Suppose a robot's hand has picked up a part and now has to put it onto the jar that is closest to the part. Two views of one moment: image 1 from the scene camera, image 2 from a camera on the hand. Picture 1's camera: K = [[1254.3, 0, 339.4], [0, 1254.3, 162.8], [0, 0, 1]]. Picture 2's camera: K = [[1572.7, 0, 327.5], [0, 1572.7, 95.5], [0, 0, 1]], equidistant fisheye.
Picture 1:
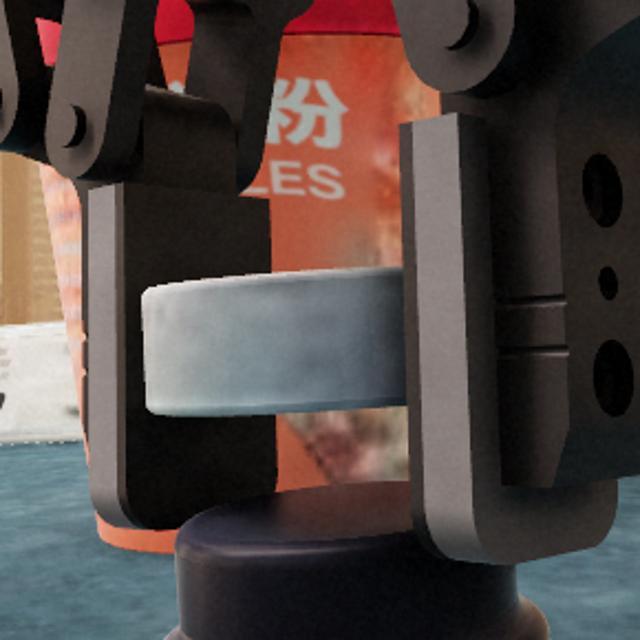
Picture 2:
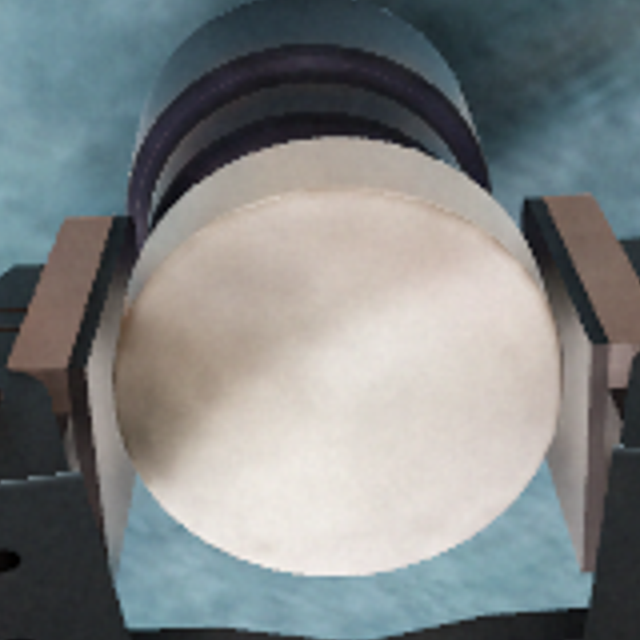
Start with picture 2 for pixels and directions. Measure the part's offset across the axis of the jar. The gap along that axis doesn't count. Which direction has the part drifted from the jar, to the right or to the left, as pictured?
It has drifted to the right.
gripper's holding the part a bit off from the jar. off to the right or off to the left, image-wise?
to the right
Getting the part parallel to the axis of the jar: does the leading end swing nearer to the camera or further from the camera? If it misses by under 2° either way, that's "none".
nearer
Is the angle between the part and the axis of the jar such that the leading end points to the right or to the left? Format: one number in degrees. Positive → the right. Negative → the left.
+1
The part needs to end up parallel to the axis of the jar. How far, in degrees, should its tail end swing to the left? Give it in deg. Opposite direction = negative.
-1
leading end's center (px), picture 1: [343, 399]
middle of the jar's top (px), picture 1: [341, 508]
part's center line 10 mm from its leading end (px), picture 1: [337, 301]
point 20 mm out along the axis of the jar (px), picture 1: [325, 313]
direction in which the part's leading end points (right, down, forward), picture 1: [0.06, 0.99, -0.13]
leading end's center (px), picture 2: [335, 331]
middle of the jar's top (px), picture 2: [314, 276]
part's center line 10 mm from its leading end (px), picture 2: [338, 384]
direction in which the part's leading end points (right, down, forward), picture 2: [-0.03, -0.34, 0.94]
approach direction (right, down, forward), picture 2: [-0.05, -0.38, 0.92]
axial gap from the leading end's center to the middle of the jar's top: 11.1 mm
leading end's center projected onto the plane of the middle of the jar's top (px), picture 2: [329, 275]
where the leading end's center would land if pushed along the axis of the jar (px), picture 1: [352, 508]
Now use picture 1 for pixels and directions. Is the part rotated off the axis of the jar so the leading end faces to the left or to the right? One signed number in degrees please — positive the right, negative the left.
-1
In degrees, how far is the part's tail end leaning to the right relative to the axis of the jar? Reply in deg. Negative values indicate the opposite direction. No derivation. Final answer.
+1
